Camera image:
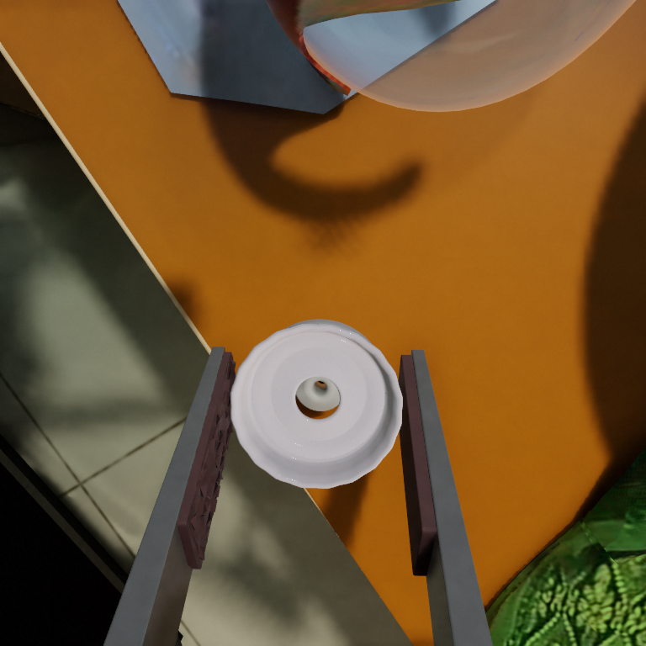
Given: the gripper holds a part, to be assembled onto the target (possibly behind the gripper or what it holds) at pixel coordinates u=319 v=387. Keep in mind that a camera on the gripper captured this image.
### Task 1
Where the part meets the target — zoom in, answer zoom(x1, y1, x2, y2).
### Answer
zoom(230, 290, 420, 480)
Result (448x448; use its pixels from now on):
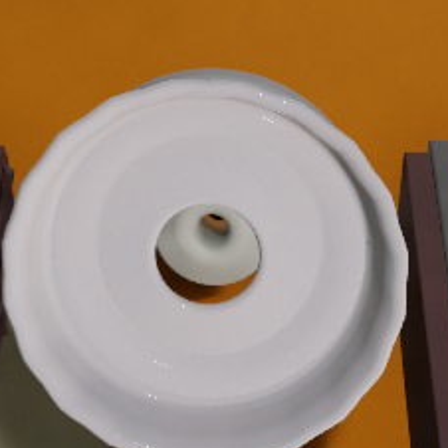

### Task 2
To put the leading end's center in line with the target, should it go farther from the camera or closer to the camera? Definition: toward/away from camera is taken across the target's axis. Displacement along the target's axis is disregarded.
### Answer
farther

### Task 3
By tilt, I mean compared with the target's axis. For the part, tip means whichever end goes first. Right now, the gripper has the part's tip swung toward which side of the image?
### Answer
Left

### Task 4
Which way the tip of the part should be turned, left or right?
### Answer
It should be turned to the right.

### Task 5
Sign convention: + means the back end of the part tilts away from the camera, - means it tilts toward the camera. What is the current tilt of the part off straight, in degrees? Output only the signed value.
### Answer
-2

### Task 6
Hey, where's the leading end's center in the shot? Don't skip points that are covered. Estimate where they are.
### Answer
[212, 221]

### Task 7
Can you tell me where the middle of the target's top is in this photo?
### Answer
[211, 229]

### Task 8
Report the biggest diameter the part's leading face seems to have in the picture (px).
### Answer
312

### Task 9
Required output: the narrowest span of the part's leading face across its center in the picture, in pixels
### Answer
298

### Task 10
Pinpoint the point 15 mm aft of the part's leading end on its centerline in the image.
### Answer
[206, 257]

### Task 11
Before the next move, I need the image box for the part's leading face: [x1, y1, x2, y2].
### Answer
[58, 68, 368, 367]

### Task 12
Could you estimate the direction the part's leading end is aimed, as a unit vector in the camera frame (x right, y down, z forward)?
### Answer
[0.04, -0.18, 0.98]

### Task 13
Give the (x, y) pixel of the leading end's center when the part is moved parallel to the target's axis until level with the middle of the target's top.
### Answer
[215, 213]
